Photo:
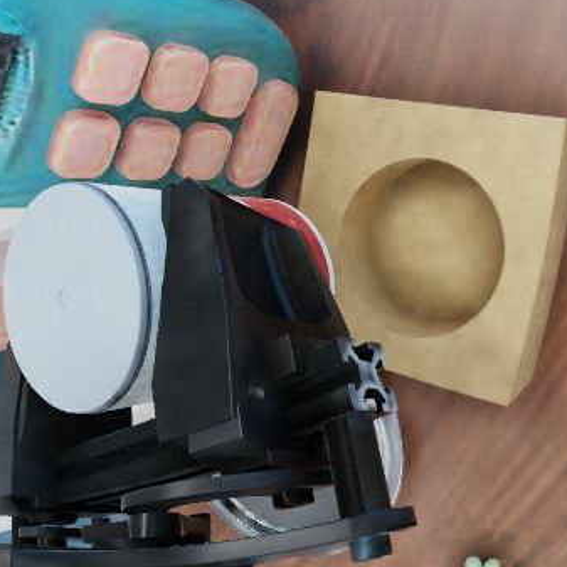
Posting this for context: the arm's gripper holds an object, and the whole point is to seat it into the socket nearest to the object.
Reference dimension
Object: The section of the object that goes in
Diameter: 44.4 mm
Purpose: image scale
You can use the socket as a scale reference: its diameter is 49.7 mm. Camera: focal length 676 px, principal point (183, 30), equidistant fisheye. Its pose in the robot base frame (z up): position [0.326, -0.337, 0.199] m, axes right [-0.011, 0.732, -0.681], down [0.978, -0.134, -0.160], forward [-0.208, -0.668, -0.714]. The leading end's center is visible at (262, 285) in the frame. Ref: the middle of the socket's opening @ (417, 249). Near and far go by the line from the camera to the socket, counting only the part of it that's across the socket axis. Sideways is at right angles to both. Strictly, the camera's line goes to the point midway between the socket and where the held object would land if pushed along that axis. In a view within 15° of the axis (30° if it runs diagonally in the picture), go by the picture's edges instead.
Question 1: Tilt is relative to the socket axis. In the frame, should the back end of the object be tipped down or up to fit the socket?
down

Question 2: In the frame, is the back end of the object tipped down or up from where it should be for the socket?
up

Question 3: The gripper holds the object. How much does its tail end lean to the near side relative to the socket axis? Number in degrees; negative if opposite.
-1.0

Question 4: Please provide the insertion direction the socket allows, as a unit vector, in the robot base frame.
[0.00, 0.00, -1.00]

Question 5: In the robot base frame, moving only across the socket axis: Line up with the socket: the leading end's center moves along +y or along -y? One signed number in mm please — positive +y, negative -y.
26

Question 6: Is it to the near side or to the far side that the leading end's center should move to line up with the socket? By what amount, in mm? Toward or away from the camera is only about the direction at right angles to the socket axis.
near side, 27 mm

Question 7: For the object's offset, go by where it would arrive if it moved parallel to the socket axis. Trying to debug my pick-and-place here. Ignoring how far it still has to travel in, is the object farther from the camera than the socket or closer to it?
Farther

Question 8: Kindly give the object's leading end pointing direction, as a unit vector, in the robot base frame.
[0.07, 0.04, -1.00]
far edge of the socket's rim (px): (340, 269)
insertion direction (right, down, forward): [0.68, 0.16, 0.71]
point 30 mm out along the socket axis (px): (366, 263)
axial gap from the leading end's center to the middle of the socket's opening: 35 mm
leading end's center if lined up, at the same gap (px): (355, 266)
